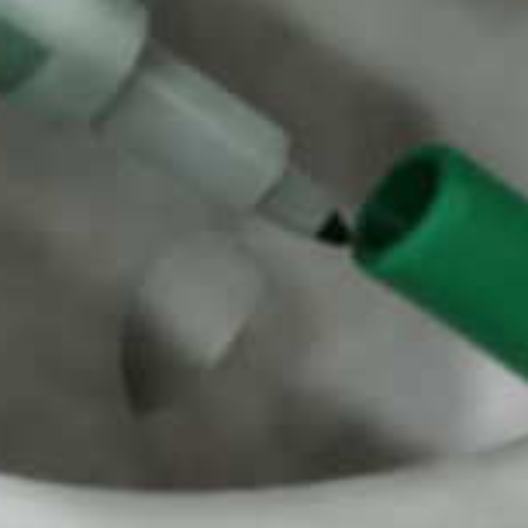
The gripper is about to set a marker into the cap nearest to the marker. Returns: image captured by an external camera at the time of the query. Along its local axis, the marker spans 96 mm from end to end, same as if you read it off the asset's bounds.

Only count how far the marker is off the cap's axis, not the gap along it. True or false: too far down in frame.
True

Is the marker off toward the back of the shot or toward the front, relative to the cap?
Toward the front

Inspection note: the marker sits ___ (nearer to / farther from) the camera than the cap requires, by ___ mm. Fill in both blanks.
Nearer to, 2 mm
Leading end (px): (349, 242)
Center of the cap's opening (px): (400, 205)
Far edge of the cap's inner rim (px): (380, 191)
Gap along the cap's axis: 2 mm
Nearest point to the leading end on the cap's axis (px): (374, 186)
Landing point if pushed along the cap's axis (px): (376, 260)
